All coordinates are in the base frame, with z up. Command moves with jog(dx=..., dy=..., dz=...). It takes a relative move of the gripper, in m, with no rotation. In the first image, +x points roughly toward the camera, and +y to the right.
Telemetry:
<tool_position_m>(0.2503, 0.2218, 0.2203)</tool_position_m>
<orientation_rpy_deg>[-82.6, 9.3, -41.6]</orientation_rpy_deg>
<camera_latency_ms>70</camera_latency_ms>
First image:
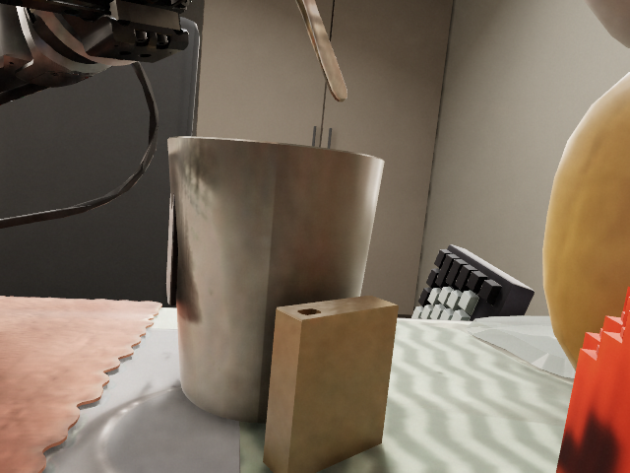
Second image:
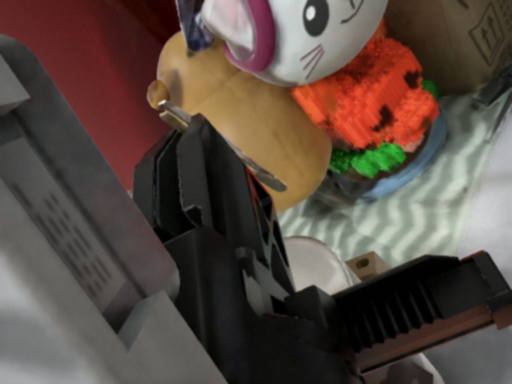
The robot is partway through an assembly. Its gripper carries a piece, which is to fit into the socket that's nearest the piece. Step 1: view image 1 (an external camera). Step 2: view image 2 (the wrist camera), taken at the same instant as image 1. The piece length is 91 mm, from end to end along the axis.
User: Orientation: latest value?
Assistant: [-82.6, 9.3, -41.6]
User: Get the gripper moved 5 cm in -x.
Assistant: jog(dx=-0.0500, dy=0.0000, dz=0.0000)
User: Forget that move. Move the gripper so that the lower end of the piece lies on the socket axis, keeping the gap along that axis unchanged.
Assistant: jog(dx=-0.0012, dy=-0.0036, dz=0.0000)
